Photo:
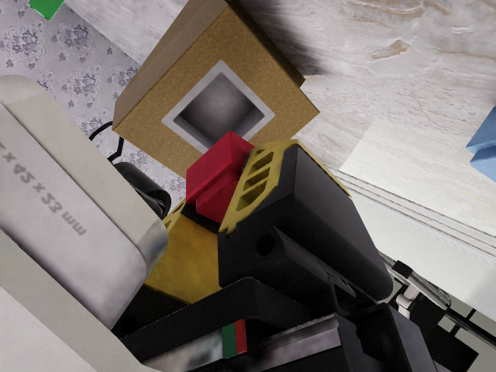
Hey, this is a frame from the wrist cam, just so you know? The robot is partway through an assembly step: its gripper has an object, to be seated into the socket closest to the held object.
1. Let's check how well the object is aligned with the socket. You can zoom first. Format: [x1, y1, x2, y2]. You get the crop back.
[90, 40, 320, 270]
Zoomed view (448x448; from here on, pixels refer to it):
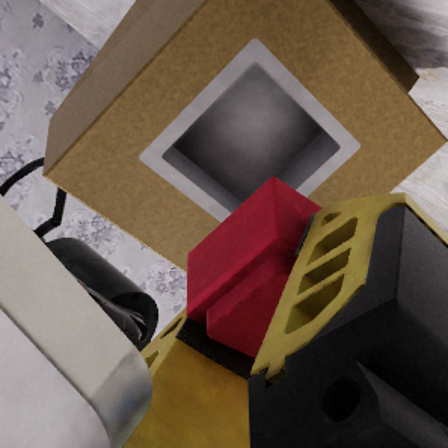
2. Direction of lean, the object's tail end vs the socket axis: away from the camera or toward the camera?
Away
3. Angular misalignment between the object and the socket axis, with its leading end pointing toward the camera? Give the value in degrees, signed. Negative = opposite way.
8.6
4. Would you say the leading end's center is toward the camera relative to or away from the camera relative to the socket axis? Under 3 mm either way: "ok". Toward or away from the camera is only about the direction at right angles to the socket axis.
Away
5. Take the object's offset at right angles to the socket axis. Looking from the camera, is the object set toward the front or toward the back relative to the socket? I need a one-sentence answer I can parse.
It is set toward the back.
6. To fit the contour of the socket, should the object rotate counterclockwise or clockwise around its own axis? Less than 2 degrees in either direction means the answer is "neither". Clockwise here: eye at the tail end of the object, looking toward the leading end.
Clockwise
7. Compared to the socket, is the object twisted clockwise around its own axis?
No
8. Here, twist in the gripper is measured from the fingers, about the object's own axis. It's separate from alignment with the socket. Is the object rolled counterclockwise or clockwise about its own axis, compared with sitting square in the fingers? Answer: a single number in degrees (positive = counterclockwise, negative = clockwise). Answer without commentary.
6.4
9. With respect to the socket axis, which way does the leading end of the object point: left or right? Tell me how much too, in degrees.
10.2 degrees right
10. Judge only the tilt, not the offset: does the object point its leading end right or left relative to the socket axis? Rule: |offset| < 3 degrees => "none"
Right
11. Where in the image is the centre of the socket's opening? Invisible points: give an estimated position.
(253,151)
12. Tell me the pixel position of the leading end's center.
(278,247)
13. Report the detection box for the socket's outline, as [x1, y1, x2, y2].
[160, 60, 342, 229]
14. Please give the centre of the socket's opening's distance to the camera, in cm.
19.4 cm
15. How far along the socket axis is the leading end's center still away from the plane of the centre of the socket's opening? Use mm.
35 mm
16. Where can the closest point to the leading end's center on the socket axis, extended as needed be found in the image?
(278,218)
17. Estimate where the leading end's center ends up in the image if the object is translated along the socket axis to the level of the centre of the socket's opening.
(254,178)
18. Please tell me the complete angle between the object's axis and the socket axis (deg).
13.3
